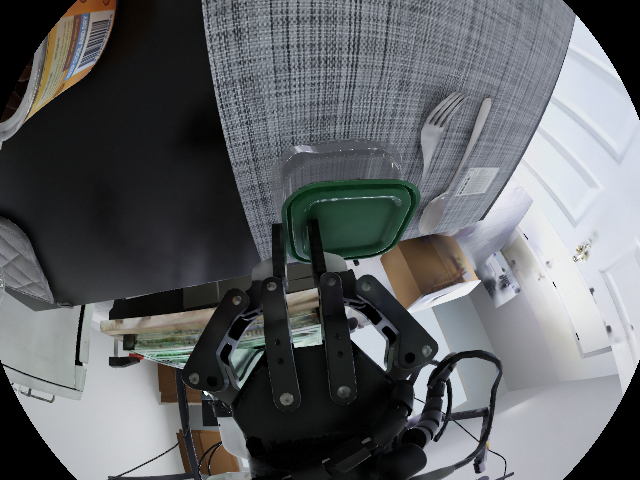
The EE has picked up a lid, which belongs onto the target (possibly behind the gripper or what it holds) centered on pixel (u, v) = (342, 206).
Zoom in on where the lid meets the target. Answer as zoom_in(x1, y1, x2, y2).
zoom_in(220, 80, 470, 330)
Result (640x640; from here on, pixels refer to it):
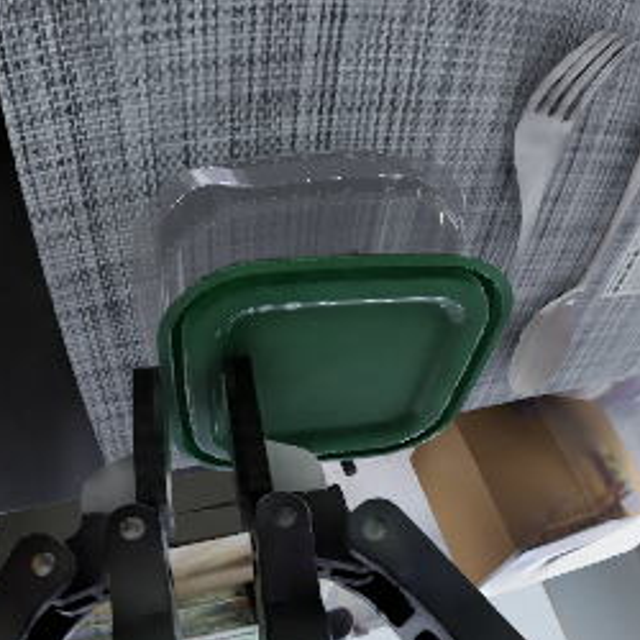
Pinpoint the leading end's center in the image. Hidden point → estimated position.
(329, 369)
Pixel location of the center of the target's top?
(314, 322)
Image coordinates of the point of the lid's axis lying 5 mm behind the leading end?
(333, 384)
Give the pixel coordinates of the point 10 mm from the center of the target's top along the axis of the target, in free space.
(325, 349)
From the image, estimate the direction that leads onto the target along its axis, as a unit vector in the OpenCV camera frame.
[-0.25, -0.79, 0.57]
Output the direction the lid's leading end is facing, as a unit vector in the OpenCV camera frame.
[-0.13, -0.83, 0.55]
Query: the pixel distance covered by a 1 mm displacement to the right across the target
3.6
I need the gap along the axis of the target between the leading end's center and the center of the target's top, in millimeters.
11.7 mm
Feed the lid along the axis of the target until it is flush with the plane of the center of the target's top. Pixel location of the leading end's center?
(316, 338)
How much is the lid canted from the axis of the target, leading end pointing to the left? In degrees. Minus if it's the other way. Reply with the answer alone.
-7
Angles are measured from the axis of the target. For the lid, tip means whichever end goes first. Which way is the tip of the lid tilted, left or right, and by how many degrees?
Right, 7 degrees
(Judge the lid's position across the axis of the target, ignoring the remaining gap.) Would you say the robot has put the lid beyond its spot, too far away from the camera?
Yes
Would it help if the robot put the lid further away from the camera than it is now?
No
